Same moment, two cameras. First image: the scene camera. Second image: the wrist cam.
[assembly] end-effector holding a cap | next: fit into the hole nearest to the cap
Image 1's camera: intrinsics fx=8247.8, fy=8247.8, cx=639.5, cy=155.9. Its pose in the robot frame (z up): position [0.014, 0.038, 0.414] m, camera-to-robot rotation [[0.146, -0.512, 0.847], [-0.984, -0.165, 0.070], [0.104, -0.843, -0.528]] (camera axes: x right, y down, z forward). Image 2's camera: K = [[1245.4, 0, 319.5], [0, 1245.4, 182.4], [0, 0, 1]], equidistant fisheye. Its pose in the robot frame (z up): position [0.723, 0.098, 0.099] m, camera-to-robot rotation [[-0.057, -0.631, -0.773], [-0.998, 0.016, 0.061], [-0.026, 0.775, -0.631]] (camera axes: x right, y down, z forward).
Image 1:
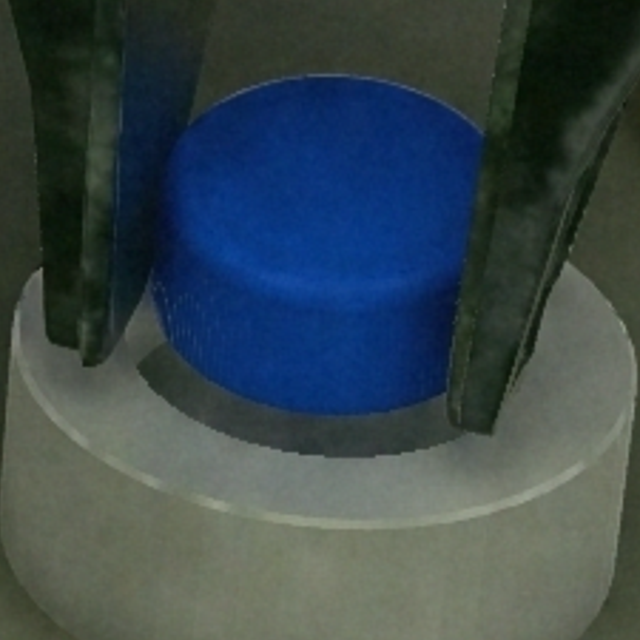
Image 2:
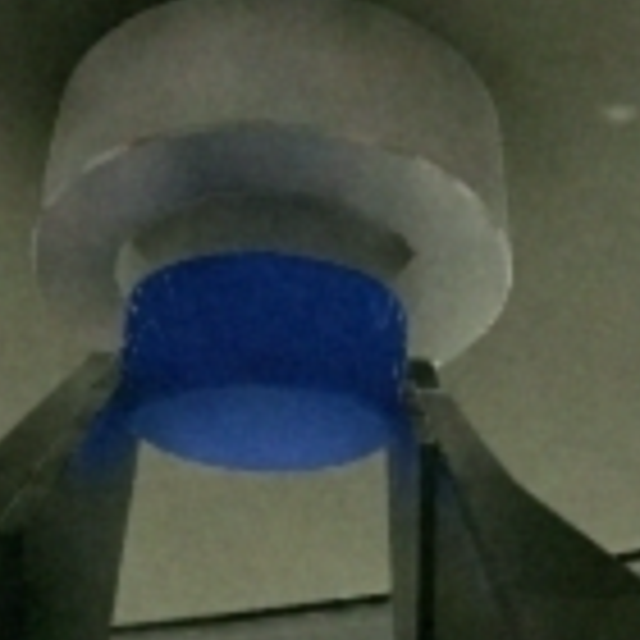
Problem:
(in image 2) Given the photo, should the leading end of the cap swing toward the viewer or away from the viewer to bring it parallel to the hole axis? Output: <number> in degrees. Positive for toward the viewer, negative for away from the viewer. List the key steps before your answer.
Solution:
Leading end at (266, 318)
10 mm back along its center line: (261, 402)
If it were straight, that would be at (261, 397)
The difference has a component of 6.3 px away from the viewer
At about 4.54 px/mm, that's 6.3 / 4.54 = 1.4 mm
Its back end leans asin(1.4 / 10) = 8° that way, so its leading end points toward the viewer
So: -8
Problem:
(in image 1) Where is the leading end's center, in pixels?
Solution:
(330, 296)
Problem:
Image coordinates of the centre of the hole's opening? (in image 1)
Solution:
(326, 343)
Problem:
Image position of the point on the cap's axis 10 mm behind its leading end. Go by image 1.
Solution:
(336, 208)
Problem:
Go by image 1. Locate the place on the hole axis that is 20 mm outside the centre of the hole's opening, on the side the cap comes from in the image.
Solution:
(346, 149)
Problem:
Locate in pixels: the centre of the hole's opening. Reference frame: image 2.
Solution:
(269, 286)
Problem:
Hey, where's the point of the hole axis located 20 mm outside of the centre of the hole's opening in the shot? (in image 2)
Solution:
(260, 444)
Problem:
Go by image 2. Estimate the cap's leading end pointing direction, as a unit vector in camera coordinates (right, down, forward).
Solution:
[0.03, -0.86, 0.52]
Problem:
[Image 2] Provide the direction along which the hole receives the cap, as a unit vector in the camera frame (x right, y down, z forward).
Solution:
[0.03, -0.78, 0.63]
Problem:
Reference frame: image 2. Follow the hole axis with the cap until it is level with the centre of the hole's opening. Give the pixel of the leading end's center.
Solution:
(268, 283)
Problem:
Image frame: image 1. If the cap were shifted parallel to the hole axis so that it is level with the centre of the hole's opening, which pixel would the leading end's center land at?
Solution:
(326, 340)
